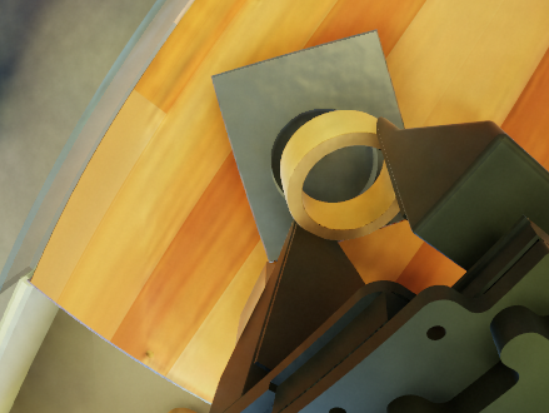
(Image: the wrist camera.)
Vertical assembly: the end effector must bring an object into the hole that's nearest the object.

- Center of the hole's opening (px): (324, 162)
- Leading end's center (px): (339, 164)
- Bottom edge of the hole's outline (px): (325, 215)
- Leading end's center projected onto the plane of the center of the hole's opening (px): (332, 157)
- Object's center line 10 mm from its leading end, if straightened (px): (343, 168)
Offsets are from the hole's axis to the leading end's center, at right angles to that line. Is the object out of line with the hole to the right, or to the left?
right
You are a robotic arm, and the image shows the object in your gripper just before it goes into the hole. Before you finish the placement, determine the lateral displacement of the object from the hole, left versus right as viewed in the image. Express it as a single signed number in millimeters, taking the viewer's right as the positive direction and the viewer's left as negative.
+3.1 mm
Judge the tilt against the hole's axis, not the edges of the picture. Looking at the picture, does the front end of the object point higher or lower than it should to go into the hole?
higher
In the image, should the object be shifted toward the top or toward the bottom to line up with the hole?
Toward the bottom
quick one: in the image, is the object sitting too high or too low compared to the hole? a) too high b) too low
a
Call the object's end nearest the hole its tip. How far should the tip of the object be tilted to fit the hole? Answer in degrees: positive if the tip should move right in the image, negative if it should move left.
+7°
